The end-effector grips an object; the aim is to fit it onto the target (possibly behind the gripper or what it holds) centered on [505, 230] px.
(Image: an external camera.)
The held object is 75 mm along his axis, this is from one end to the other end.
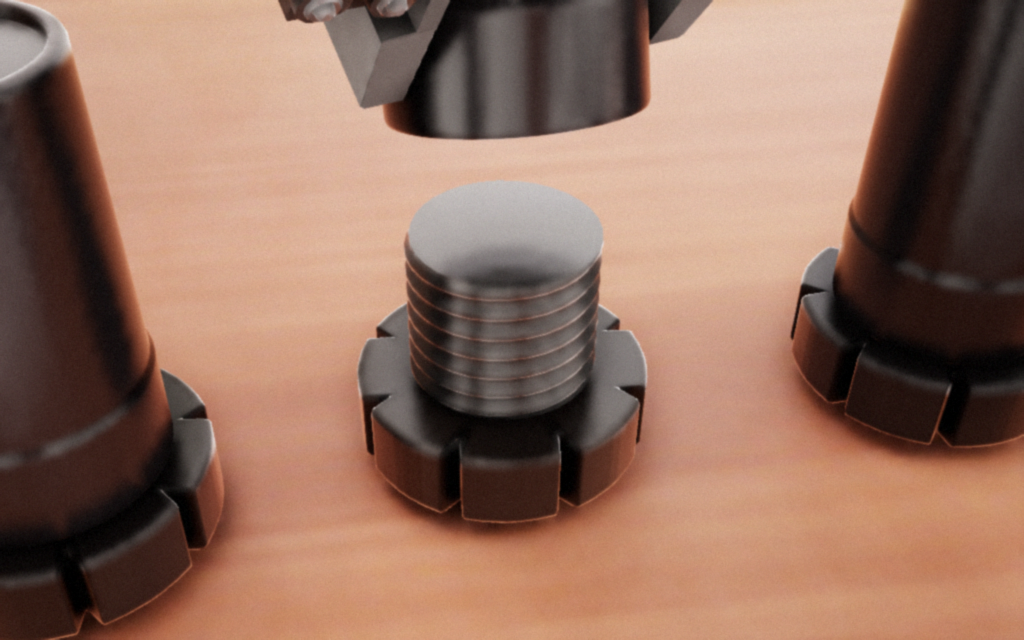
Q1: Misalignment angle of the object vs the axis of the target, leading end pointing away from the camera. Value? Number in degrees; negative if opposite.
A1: -15
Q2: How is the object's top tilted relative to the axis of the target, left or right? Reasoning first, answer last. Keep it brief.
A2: Leading end at x=517, y=110
10 mm back along its center line: x=512, y=47
If it were straight, that would be at x=518, y=52
The difference has a component of 5.7 px left
At about 6.32 px/mm, that's 5.7 / 6.32 = 0.9 mm
Its top leans asin(0.9 / 10) = 5° that way, so its leading end points right
Answer: left
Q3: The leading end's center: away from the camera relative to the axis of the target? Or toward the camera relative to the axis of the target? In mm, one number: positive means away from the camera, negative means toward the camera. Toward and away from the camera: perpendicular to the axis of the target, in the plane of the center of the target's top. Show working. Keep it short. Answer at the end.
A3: Leading end at x=517, y=110, target at x=505, y=230
Gap along the axis ≈ 24.6 mm
Pushed straight on, it lands at x=515, y=237
Its miss has a component of 7.2 px toward the camera
Scale that way ≈ 3.08 px/mm
Offset = 7.2 / 3.08 = 2.3 mm
Answer: -2.3
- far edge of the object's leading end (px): x=520, y=86
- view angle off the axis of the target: 57 deg
